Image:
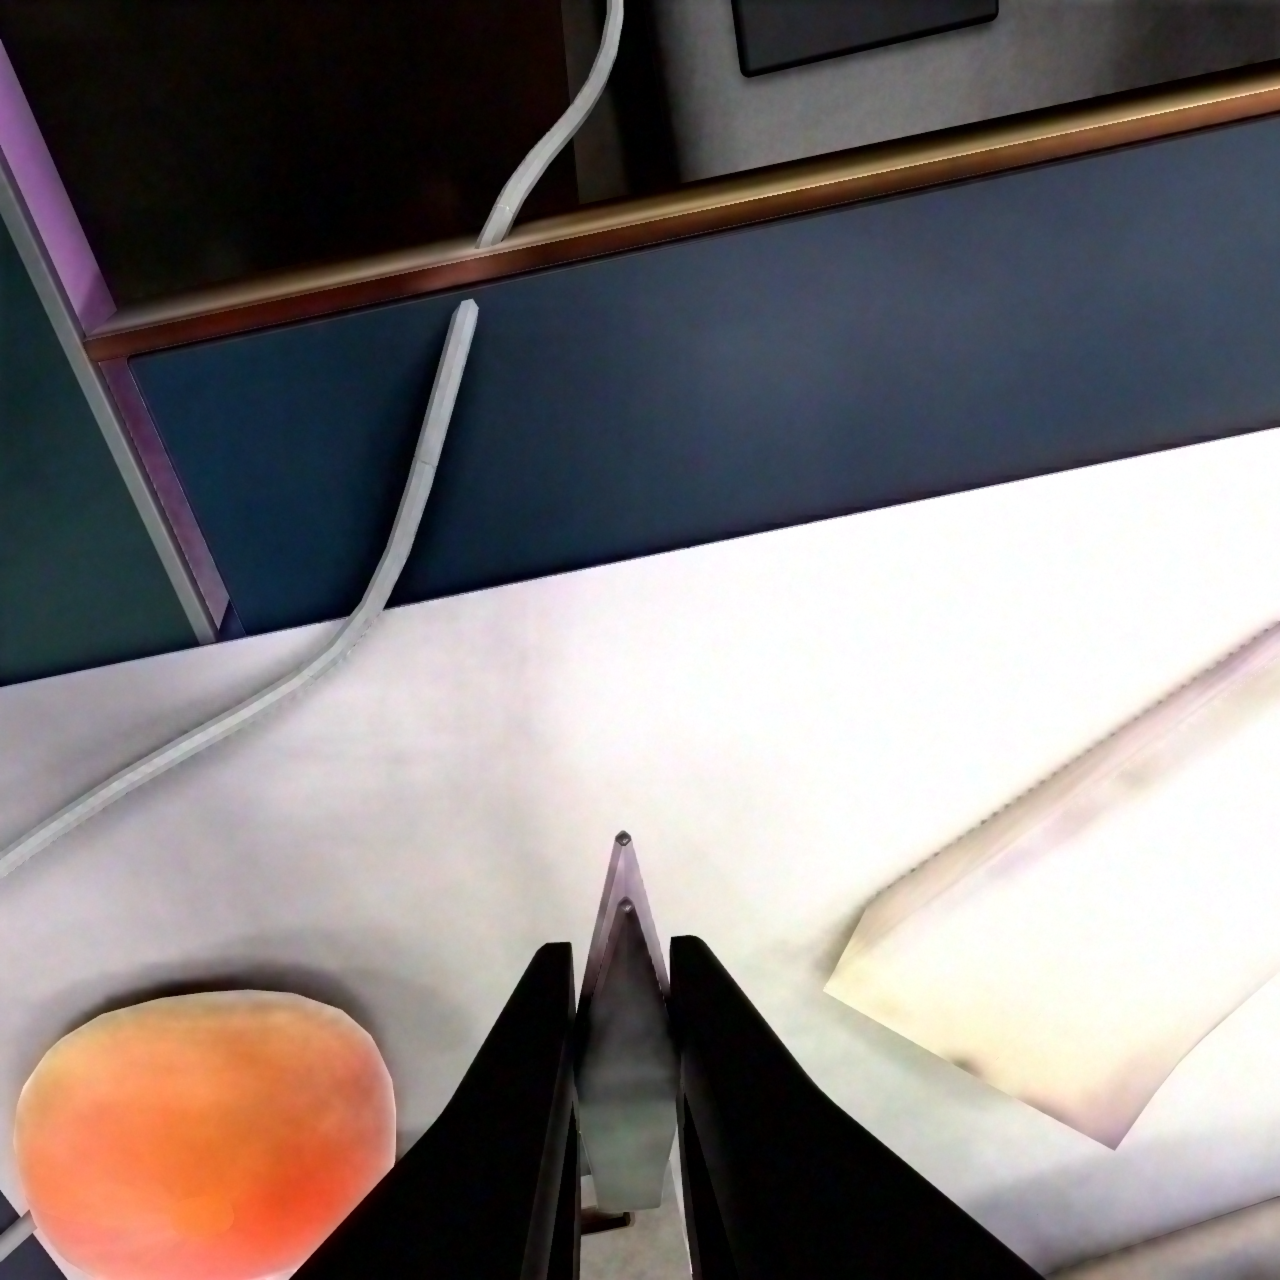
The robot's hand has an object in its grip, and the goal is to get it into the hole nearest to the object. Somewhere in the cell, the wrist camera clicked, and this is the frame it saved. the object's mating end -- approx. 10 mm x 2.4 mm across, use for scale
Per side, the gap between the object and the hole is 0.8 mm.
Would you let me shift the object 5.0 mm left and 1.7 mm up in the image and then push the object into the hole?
No. Turn the object 7° counterclockwise, as seen from its back end. Then make that move, and guide it straight in.
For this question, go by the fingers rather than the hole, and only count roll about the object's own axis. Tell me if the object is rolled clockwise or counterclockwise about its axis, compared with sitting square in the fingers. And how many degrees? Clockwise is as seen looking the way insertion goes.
1° clockwise
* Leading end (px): (629, 1204)
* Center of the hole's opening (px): (597, 1219)
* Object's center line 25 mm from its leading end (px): (628, 1175)
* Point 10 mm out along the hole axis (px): (597, 1210)
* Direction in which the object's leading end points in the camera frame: [-0.01, 0.58, 0.81]
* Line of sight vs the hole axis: 8°
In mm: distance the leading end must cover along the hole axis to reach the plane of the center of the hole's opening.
Hard to tell from nearly end-on: roughly 8 to 31 mm. A look from the side would settle it.
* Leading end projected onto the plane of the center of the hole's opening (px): (625, 1229)
